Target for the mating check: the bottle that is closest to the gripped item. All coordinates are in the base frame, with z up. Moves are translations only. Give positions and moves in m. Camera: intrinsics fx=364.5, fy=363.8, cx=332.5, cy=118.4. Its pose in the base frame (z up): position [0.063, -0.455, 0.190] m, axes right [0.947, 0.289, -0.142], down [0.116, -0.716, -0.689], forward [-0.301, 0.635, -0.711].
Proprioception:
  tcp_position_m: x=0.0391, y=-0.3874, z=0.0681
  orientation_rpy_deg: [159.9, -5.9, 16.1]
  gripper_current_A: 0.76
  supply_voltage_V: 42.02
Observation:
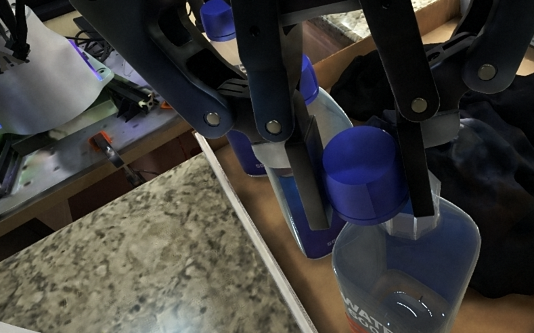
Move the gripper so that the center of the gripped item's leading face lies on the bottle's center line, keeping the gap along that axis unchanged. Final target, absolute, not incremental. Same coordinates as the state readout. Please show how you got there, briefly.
Now at x=0.0391, y=-0.3874, z=0.0681
Move by x=0.0133, y=0.0058, z=0.0000
x: 0.0391 + 0.0133 = 0.0524
y: -0.3874 + 0.0058 = -0.3816
z: 0.0681 + 0.0000 = 0.0681
=> x=0.0524, y=-0.3816, z=0.0681
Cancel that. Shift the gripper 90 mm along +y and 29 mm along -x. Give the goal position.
x=0.0101, y=-0.2974, z=0.0681
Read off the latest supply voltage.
42.02 V
